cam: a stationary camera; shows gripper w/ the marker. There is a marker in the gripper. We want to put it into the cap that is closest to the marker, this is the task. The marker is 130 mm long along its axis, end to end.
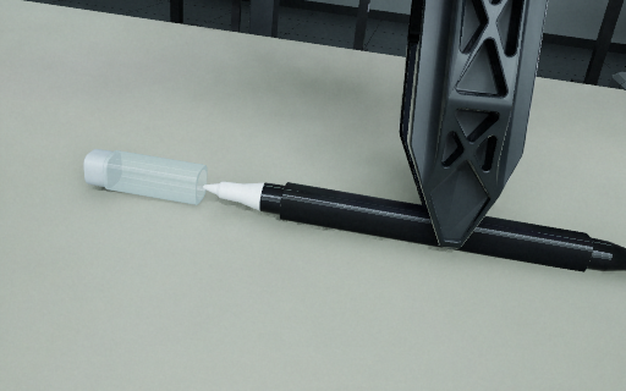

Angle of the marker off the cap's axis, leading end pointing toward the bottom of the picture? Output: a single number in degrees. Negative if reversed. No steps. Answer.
0

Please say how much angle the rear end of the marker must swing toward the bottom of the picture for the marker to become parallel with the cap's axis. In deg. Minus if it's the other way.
0

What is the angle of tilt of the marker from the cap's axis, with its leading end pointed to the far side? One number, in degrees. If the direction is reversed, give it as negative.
-1

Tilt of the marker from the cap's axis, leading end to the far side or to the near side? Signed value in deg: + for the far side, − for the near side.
-1

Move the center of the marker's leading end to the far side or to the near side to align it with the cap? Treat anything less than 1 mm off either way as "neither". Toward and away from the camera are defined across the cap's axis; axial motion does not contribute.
neither

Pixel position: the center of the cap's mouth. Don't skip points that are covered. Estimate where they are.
[201, 184]

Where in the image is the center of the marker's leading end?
[202, 186]

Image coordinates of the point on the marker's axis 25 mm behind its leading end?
[289, 201]

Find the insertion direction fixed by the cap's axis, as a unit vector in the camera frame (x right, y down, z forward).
[-0.98, -0.16, 0.09]

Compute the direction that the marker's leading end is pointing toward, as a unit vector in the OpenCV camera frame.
[-0.98, -0.17, 0.07]

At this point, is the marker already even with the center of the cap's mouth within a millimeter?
yes

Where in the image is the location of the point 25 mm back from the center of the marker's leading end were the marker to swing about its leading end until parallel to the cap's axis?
[288, 201]

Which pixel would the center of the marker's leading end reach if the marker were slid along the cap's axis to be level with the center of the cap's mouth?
[201, 186]
